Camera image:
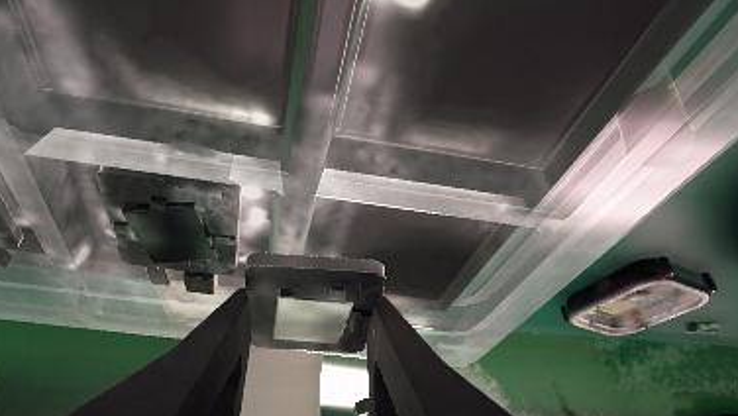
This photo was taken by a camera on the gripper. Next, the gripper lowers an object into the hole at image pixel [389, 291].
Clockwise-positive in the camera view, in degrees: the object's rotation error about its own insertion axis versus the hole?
-5.9°

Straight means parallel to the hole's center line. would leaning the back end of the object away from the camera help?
yes

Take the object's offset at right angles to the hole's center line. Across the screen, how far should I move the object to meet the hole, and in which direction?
18.3 mm to the right

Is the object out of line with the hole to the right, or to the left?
left

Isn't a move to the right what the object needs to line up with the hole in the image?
Yes
